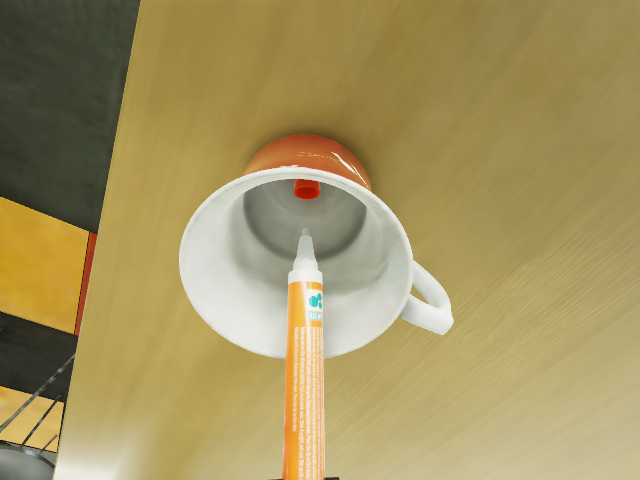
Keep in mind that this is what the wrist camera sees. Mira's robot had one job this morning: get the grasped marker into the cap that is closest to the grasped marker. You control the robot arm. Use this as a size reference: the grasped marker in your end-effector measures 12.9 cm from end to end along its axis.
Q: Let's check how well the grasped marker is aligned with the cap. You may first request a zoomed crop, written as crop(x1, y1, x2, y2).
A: crop(220, 130, 360, 270)
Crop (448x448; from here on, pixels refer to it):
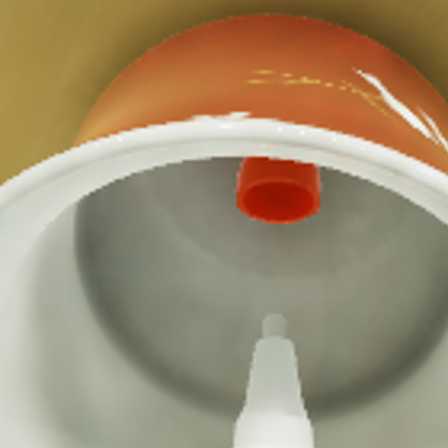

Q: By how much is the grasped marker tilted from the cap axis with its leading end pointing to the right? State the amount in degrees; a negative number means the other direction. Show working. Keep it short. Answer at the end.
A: Leading end at (274, 316)
20 mm back along its center line: (273, 431)
If it were straight, that would be at (272, 433)
The difference has a component of 1.2 px to the right
At about 6.41 px/mm, that's 1.2 / 6.41 = 0.2 mm
Its tail end leans asin(0.2 / 20) = 1° that way, so its leading end points to the left
=> -1

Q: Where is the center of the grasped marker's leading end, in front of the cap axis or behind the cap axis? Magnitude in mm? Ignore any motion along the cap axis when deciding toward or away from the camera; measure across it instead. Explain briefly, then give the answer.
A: Leading end at (274, 316), cap at (278, 201)
Gap along the axis ≈ 23.5 mm
Pushed straight in, it lands at (276, 194)
Its miss has a component of 7.2 px toward the viewer
Scale that way ≈ 3.03 px/mm
Offset = 7.2 / 3.03 = 2.4 mm
=> in front, 2.4 mm
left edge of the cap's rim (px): (242, 200)
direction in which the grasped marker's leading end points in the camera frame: [-0.01, -0.92, 0.40]
